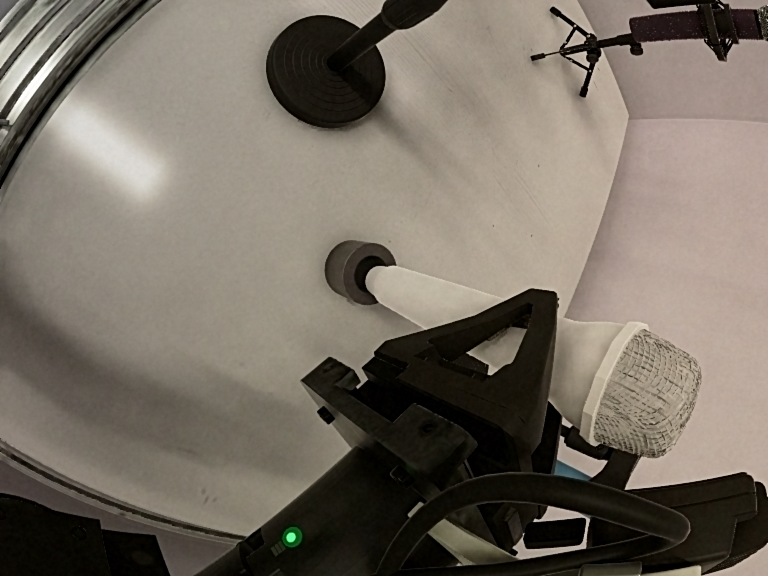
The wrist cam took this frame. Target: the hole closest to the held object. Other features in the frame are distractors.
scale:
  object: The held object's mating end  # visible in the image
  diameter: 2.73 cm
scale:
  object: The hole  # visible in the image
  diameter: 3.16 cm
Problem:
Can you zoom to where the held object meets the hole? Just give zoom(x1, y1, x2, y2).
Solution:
zoom(320, 210, 460, 350)
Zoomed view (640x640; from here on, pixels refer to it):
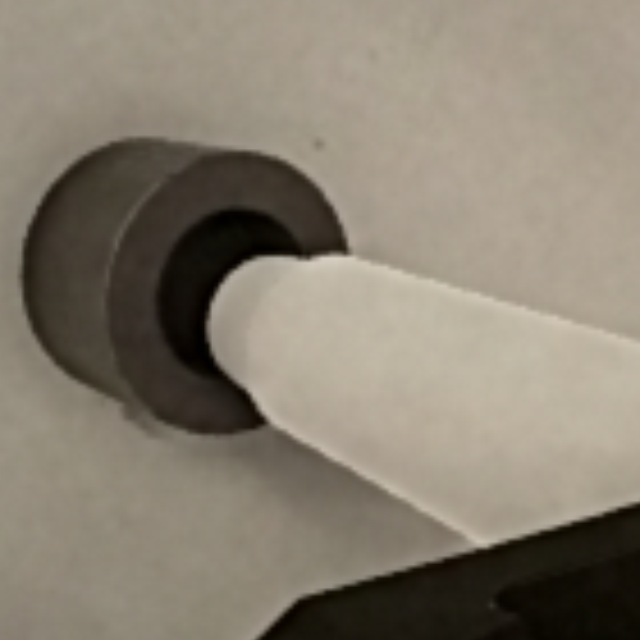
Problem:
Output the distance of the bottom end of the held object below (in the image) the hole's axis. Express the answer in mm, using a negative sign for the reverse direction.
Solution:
+2.7
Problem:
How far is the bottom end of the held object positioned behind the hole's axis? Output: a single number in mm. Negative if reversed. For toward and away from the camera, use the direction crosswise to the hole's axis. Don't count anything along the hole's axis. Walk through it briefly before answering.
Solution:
Leading end at [265, 320], hole at [234, 295]
Gap along the axis ≈ 3.6 mm
Pushed straight in, it lands at [255, 317]
Its miss has a component of 26.1 px away from the viewer
Scale that way ≈ 4.67 px/mm
Offset = 26.1 / 4.67 = 5.6 mm
So: +5.6
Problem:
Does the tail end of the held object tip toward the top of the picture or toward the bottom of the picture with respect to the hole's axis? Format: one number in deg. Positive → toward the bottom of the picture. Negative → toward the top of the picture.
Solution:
+3
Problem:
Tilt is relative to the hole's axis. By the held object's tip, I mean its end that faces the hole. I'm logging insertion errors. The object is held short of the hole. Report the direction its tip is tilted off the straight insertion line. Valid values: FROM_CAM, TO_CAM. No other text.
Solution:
FROM_CAM
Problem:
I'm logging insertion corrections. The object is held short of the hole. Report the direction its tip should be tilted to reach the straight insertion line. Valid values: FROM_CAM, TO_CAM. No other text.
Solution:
TO_CAM
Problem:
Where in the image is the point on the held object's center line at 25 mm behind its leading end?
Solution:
[333, 350]
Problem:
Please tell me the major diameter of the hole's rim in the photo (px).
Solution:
175
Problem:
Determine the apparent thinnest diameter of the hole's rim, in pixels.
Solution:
148
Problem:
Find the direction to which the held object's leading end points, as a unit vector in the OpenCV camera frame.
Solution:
[-0.47, -0.21, 0.86]
